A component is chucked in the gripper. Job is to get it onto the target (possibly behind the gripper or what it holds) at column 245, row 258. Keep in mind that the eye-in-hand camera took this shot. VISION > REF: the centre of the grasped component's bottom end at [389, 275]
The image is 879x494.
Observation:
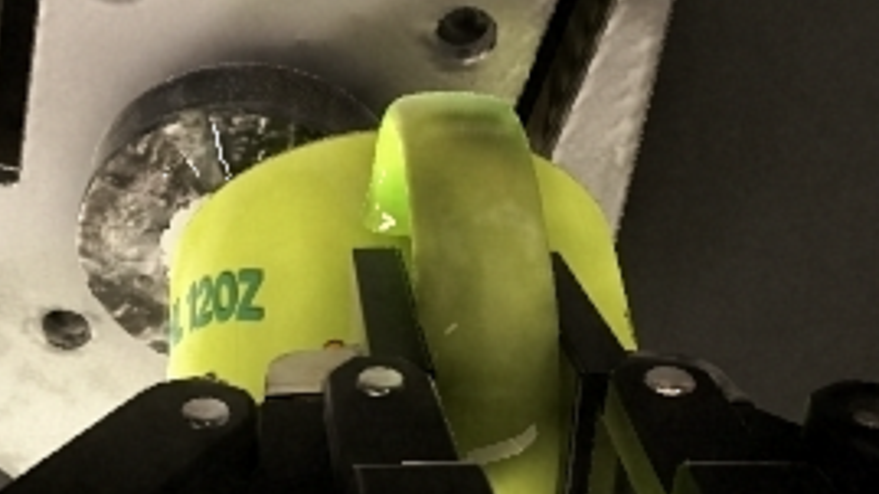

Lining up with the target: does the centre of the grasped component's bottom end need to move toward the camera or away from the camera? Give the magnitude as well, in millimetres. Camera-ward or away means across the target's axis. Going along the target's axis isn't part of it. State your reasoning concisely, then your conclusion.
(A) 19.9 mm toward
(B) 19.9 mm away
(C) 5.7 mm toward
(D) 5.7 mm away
Leading end at [389, 275], target at [245, 258]
Gap along the axis ≈ 11.3 mm
Pushed straight on, it lands at [386, 239]
Its miss has a component of 21.5 px toward the camera
Scale that way ≈ 3.75 px/mm
Offset = 21.5 / 3.75 = 5.7 mm
=> D
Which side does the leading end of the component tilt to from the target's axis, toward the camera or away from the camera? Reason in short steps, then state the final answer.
Leading end at [389, 275]
10 mm back along its center line: [393, 317]
If it were straight, that would be at [391, 309]
The difference has a component of 8.6 px away from the camera
At about 3.91 px/mm, that's 8.6 / 3.91 = 2.2 mm
Its tail end leans asin(2.2 / 10) = 13° that way, so its leading end points toward the camera
=> toward
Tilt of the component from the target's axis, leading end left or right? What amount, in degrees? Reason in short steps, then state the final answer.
Leading end at [389, 275]
10 mm back along its center line: [393, 317]
If it were straight, that would be at [391, 309]
The difference has a component of 2.3 px right
At about 5.25 px/mm, that's 2.3 / 5.25 = 0.4 mm
Its tail end leans asin(0.4 / 10) = 2° that way, so its leading end points left
=> left, 2°
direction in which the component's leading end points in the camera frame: [0.00, -0.74, 0.67]
